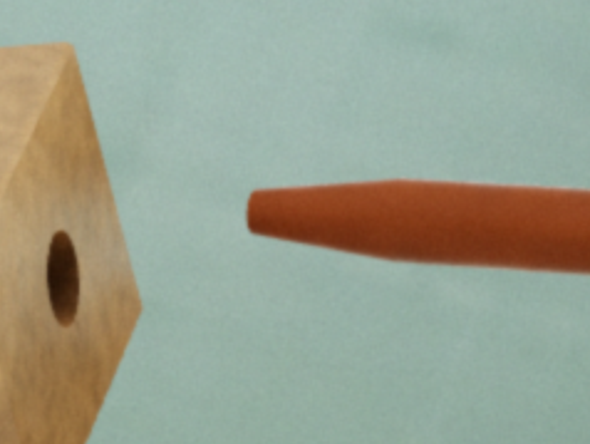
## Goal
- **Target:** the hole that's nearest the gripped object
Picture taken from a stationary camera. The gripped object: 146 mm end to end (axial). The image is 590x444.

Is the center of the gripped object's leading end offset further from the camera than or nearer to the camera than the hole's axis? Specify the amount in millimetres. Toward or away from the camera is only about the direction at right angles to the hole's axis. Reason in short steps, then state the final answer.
Leading end at (254, 211), hole at (63, 278)
Gap along the axis ≈ 16.3 mm
Pushed straight in, it lands at (58, 225)
Its miss has a component of 1.6 px nearer to the camera
Scale that way ≈ 4.15 px/mm
Offset = 1.6 / 4.15 = 0.4 mm
Answer: 0.4 mm nearer
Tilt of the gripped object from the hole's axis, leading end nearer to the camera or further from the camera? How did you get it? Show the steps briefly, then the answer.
If it were straight, the gripped object would be seen about 73° from end-on
It's seen about 68° from end-on
Its back end leans 73 - 68 = 5° nearer to the camera, so its leading end points further from the camera
Answer: Further
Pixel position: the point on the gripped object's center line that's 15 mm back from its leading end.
(435, 221)
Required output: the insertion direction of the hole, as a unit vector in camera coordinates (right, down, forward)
[-0.95, 0.06, 0.30]
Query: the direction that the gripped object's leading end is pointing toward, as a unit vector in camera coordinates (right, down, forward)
[-0.92, -0.05, 0.38]
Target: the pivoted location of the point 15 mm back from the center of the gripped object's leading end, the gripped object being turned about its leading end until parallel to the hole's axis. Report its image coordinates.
(440, 199)
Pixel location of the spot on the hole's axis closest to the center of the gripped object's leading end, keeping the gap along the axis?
(259, 266)
